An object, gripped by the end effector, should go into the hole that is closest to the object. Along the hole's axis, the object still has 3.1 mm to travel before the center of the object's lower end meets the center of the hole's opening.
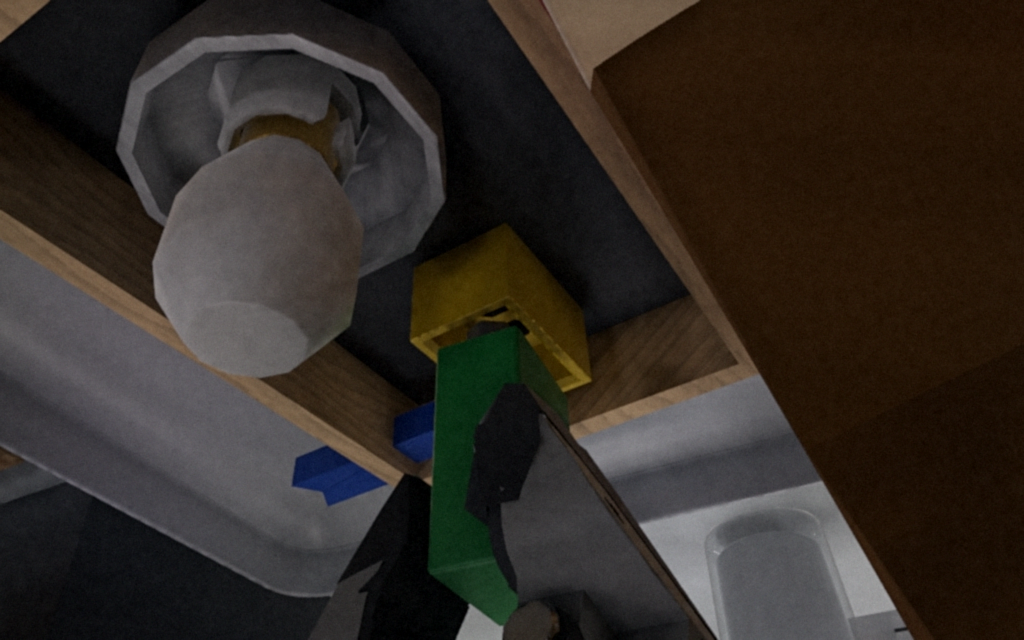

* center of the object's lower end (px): [501, 347]
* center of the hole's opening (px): [504, 362]
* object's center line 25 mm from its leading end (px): [503, 443]
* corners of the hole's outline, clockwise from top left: [423, 342], [506, 306], [579, 380], [502, 409]
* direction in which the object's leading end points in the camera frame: [-0.03, -0.77, 0.64]
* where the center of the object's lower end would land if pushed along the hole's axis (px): [501, 336]
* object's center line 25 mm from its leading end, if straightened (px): [505, 442]
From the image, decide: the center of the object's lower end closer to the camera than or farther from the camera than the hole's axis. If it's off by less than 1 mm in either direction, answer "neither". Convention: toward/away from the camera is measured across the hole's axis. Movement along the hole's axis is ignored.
closer
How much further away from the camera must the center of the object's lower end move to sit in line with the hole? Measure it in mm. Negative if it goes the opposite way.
9.7
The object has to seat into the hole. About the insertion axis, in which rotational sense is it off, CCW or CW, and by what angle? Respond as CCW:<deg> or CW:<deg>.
CW:8
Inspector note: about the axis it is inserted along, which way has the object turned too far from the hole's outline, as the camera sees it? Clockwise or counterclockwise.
clockwise
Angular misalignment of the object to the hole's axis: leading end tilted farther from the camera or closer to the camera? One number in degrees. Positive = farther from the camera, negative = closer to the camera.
0
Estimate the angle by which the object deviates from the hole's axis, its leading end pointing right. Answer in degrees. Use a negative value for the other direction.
1
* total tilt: 1°
